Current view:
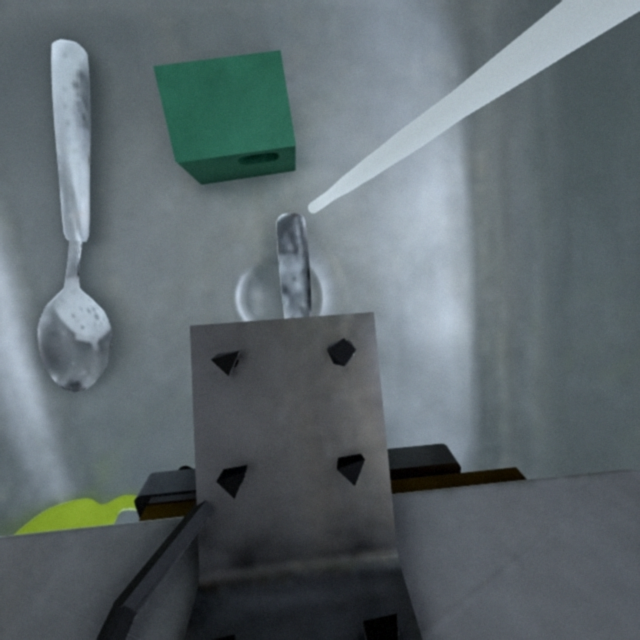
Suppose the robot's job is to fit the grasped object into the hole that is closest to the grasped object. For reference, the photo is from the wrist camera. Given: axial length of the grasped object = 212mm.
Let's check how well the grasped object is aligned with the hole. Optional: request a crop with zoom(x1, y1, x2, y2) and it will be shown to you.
zoom(120, 90, 370, 340)
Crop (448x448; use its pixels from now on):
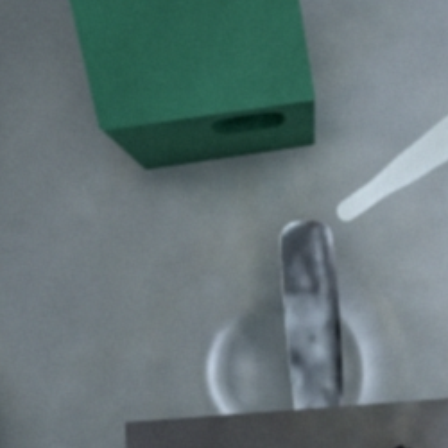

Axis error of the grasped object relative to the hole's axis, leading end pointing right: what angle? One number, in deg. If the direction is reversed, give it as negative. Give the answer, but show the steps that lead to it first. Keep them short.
Leading end at (305, 223)
50 mm back along its center line: (317, 389)
If it were straight, that would be at (333, 386)
The difference has a component of 16.6 px left
At about 3.24 px/mm, that's 16.6 / 3.24 = 5.1 mm
Its back end leans asin(5.1 / 50) = 6° that way, so its leading end points right
So: +6

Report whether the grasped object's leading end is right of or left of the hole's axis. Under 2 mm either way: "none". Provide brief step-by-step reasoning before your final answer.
Leading end at (305, 223), hole at (248, 123)
Gap along the axis ≈ 29.5 mm
Pushed straight in, it lands at (287, 118)
Its miss has a component of 38.7 px right
Scale that way ≈ 3.47 px/mm
Offset = 38.7 / 3.47 = 11.2 mm
So: Right

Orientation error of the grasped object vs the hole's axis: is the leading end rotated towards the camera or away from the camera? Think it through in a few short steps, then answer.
If it were straight, the grasped object would be seen about 80° from end-on
It's seen about 71° from end-on
Its back end leans 80 - 71 = 9° towards the camera, so its leading end points away from the camera
So: Away
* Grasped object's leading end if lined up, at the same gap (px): (268, 228)
